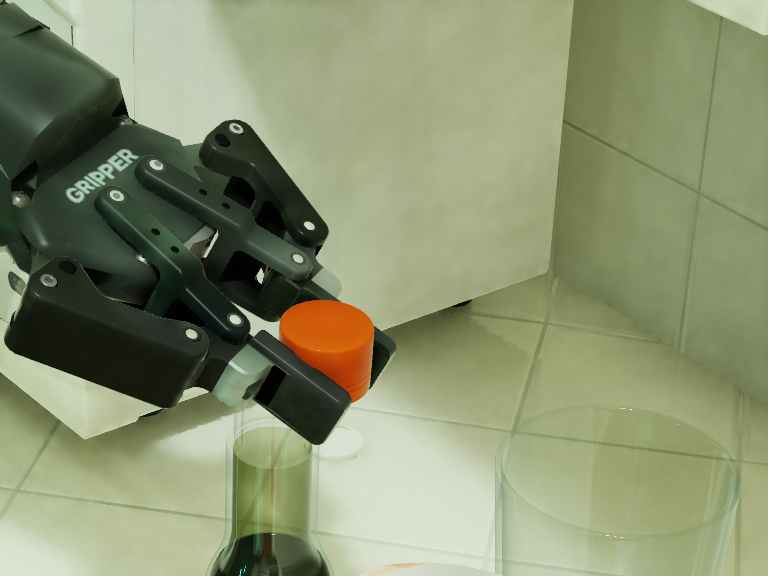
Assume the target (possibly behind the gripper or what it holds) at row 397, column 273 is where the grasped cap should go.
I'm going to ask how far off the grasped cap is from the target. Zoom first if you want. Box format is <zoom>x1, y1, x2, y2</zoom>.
<zoom>170, 210, 470, 510</zoom>
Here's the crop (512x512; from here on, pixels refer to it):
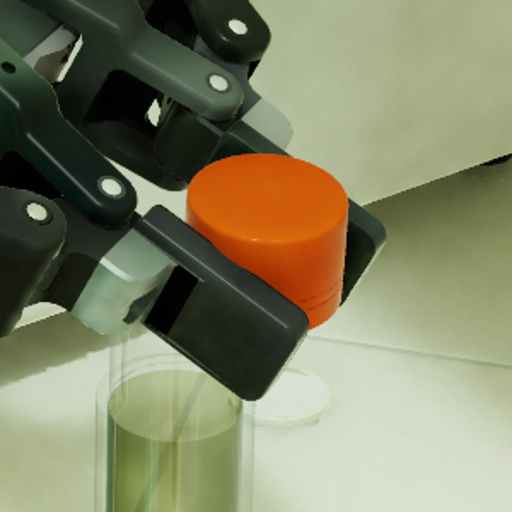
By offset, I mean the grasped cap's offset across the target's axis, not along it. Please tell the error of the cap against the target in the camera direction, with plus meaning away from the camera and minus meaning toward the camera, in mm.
+1.8 mm
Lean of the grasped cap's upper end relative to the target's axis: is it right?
yes
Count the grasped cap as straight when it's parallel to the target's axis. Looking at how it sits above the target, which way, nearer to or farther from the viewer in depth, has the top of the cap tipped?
Toward the viewer
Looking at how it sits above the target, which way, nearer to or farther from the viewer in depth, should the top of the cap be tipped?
Away from the viewer
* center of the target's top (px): x=177, y=320
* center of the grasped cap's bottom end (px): x=260, y=291
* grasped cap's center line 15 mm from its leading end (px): x=265, y=227
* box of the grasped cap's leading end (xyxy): [179, 246, 341, 338]
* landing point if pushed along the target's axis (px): x=259, y=317
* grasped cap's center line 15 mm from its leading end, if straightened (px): x=262, y=224
